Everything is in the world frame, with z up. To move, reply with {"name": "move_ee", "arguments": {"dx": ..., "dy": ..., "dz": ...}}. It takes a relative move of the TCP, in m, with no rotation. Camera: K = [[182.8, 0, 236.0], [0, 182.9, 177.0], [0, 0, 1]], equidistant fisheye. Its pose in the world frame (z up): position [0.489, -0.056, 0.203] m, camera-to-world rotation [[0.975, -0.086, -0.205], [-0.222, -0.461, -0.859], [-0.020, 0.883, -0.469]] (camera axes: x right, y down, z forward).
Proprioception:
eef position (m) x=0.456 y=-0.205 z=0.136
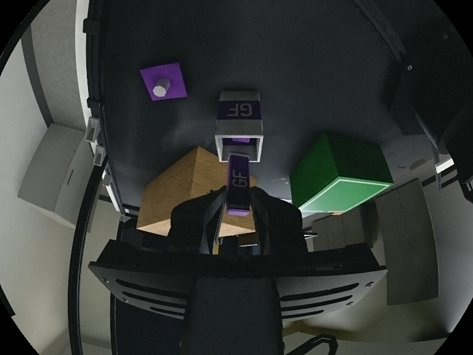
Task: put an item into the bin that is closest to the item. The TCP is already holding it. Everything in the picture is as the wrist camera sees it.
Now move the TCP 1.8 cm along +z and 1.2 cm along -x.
{"name": "move_ee", "arguments": {"dx": -0.012, "dy": 0.000, "dz": 0.018}}
